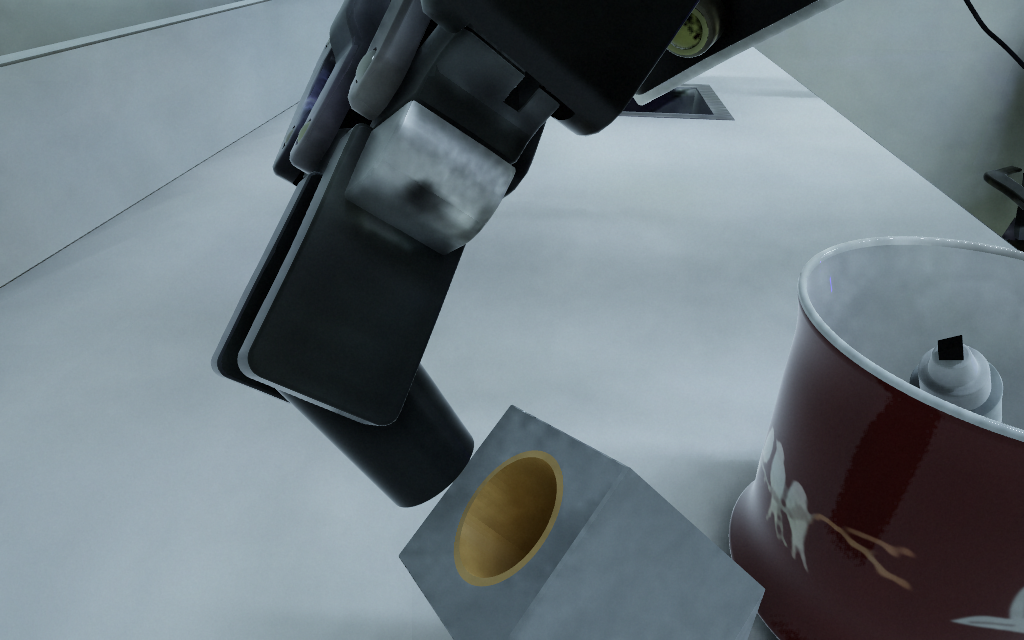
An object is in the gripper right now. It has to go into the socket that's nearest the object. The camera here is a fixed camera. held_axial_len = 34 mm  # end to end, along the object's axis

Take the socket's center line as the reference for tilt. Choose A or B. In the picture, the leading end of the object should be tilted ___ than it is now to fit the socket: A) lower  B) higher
B

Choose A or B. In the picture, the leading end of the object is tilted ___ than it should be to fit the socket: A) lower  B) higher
A

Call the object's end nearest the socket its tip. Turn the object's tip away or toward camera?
away

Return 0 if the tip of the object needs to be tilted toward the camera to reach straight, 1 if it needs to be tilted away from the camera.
1

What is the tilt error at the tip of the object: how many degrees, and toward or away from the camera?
2° toward the camera

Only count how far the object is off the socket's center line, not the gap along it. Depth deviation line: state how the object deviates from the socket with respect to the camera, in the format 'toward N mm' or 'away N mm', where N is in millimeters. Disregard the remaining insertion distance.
away 4 mm
